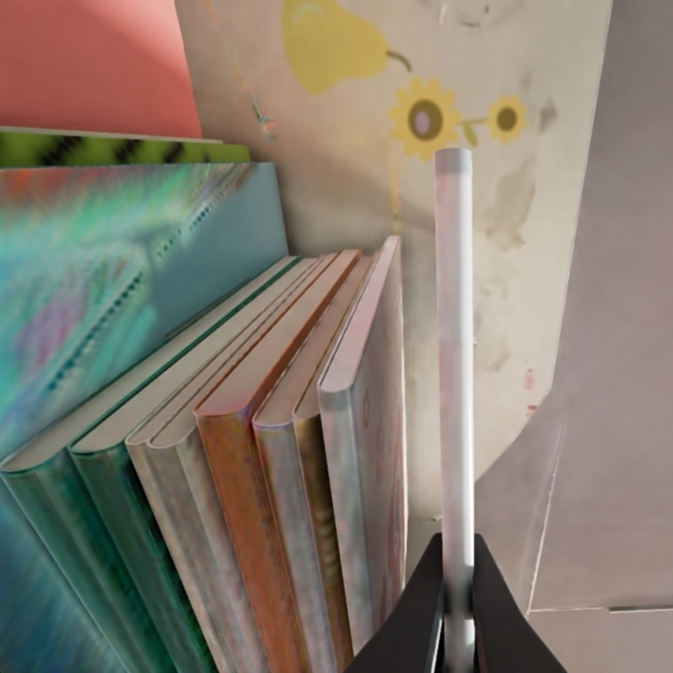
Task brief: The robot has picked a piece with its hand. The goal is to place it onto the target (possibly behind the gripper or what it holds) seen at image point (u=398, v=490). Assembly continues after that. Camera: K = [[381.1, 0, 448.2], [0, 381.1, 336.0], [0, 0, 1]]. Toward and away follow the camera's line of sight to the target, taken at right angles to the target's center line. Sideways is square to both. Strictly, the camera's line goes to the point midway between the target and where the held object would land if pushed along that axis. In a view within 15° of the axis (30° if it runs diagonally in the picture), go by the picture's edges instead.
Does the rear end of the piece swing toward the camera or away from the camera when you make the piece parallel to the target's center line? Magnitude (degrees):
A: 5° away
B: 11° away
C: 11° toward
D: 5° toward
A
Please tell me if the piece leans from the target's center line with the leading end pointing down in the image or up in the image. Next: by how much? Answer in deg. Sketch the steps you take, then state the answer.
Leading end at (451, 484)
10 mm back along its center line: (475, 484)
If it were straight, that would be at (475, 484)
The difference has a component of 0.6 px down in the image
At about 2.6 px/mm, that's 0.6 / 2.6 = 0.2 mm
Its rear end leans asin(0.2 / 10) = 1° that way, so its leading end points up in the image
So: up, 1°
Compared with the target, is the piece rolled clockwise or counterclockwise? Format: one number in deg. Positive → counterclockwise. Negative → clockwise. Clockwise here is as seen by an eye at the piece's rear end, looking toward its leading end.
-15
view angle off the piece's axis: 89°
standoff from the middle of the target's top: 23.6 mm
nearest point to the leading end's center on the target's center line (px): (447, 489)
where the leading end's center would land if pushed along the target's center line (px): (393, 486)
